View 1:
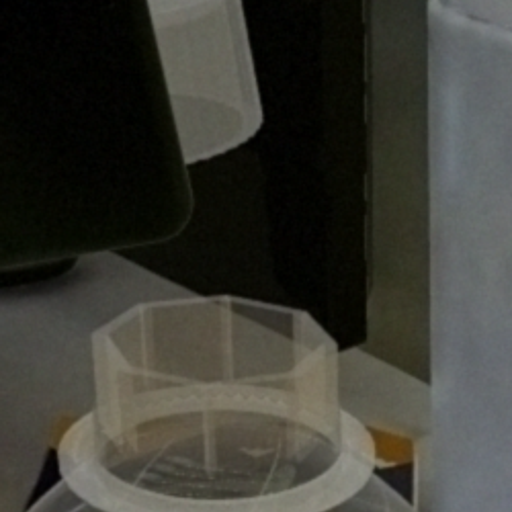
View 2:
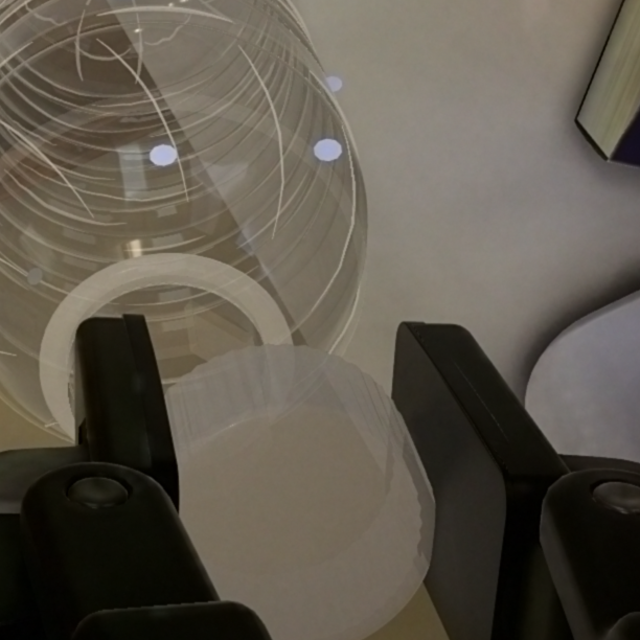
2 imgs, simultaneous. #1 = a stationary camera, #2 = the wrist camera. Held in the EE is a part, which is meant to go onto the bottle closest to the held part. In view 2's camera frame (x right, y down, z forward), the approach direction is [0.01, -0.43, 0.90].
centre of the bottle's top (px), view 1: (216, 339)
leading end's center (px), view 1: (110, 131)
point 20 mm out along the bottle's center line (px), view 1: (208, 148)
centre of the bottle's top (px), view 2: (173, 427)
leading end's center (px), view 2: (271, 469)
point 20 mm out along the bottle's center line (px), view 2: (186, 538)
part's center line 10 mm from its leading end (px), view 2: (286, 519)
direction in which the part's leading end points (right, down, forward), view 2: [0.00, -0.31, 0.95]
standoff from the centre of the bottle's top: 19 mm
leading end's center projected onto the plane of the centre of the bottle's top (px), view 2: (251, 368)
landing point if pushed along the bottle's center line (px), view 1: (123, 308)
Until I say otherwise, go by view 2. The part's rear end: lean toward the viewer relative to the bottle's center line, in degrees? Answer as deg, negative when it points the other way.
+7
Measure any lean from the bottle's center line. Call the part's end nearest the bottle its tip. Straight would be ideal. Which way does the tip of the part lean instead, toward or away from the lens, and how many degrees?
Away from the lens, 7°
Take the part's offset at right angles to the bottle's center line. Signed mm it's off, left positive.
-10 mm
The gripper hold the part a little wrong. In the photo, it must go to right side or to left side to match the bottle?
Left side
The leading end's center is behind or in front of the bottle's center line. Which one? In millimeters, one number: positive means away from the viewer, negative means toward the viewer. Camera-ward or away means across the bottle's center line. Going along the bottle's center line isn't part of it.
-7
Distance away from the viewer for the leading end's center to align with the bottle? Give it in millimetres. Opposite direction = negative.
+7
